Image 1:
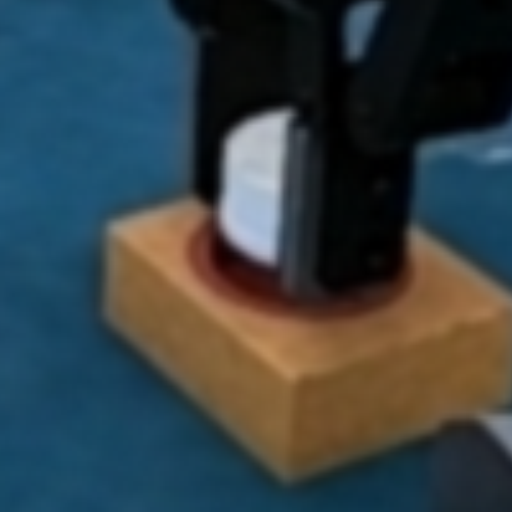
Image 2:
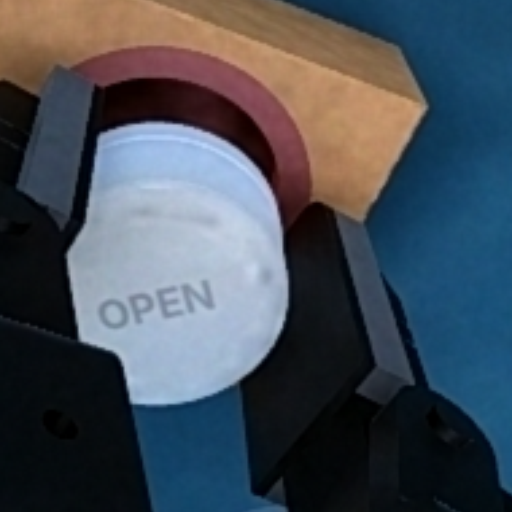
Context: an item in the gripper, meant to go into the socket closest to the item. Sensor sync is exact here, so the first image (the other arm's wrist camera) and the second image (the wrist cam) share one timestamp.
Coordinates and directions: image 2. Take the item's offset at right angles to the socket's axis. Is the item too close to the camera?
No.
